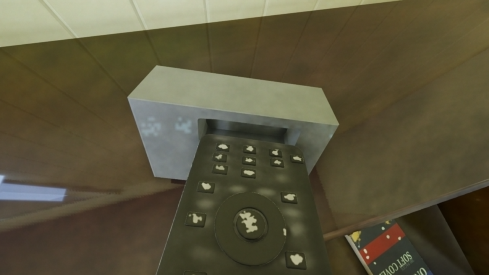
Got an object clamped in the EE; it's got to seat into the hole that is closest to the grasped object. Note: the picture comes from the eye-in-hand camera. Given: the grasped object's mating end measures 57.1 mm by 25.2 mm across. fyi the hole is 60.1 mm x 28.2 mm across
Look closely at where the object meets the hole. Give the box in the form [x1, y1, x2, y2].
[110, 45, 340, 275]
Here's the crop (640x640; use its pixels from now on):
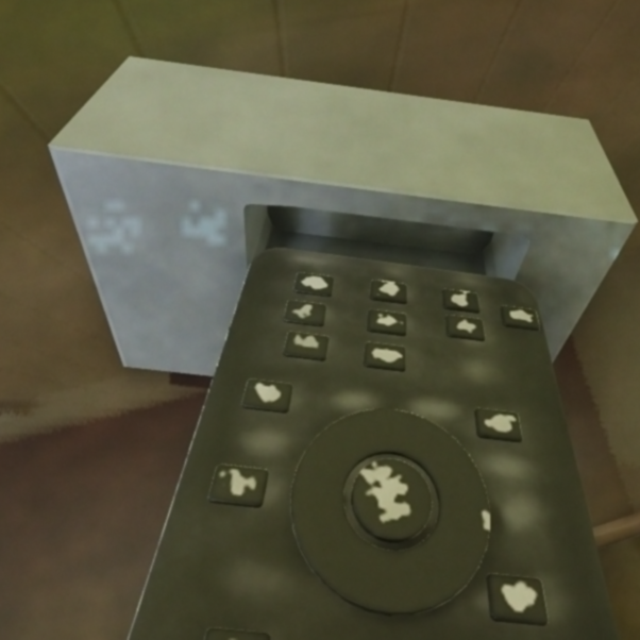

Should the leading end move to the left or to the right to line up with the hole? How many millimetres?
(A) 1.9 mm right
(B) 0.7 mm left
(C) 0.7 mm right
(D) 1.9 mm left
D

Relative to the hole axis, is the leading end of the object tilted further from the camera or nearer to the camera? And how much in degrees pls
further, 1 deg

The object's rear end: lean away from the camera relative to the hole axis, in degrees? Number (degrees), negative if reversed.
-1

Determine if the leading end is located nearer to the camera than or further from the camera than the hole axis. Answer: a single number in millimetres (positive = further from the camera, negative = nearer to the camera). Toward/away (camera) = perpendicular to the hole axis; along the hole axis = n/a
2.4

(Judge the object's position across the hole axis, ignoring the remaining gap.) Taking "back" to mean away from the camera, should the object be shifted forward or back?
forward

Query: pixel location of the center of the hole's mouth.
(381, 267)

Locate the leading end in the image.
(388, 299)

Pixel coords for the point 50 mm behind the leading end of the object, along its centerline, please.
(378, 547)

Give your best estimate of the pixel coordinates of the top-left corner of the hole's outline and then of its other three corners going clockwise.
(243, 200), (533, 236), (495, 322), (248, 293)

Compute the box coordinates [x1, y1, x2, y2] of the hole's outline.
[243, 200, 533, 322]

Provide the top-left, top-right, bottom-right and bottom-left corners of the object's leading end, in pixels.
(265, 242), (524, 278), (492, 347), (265, 318)

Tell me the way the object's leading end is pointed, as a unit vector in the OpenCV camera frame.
[0.05, -0.67, 0.74]

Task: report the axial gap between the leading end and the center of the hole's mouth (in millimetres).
7.4 mm

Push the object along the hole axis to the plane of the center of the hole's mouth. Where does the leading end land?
(389, 275)
